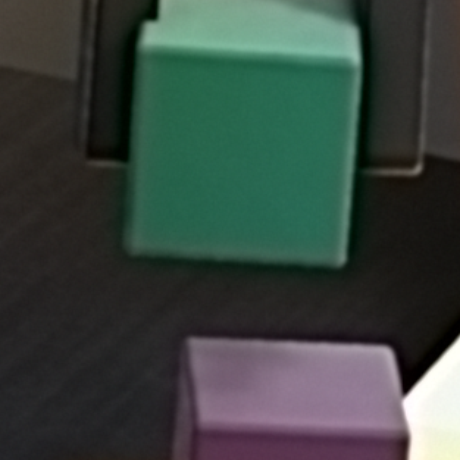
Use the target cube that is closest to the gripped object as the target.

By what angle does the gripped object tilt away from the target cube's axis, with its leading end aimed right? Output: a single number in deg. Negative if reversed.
+1
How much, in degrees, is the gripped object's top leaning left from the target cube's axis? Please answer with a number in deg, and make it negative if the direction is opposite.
+1
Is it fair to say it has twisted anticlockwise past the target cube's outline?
No
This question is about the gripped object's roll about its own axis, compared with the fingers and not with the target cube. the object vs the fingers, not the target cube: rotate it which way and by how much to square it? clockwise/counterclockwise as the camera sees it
counterclockwise, 5°
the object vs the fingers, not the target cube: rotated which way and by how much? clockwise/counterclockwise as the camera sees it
clockwise, 5°
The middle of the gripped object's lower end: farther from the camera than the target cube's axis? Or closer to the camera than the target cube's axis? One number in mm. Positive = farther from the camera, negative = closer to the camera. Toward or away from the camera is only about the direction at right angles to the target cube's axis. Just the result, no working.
+7
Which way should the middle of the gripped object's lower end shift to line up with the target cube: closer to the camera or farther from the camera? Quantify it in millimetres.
Closer, 7 mm
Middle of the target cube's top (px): (295, 383)
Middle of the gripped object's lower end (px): (234, 224)
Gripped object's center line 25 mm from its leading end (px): (249, 20)
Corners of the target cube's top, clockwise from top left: (181, 335), (393, 344), (414, 433), (192, 424)
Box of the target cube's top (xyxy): [181, 335, 414, 433]
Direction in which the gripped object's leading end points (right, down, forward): [-0.08, 0.94, 0.32]
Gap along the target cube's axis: 16 mm
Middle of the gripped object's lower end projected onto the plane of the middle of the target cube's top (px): (224, 352)
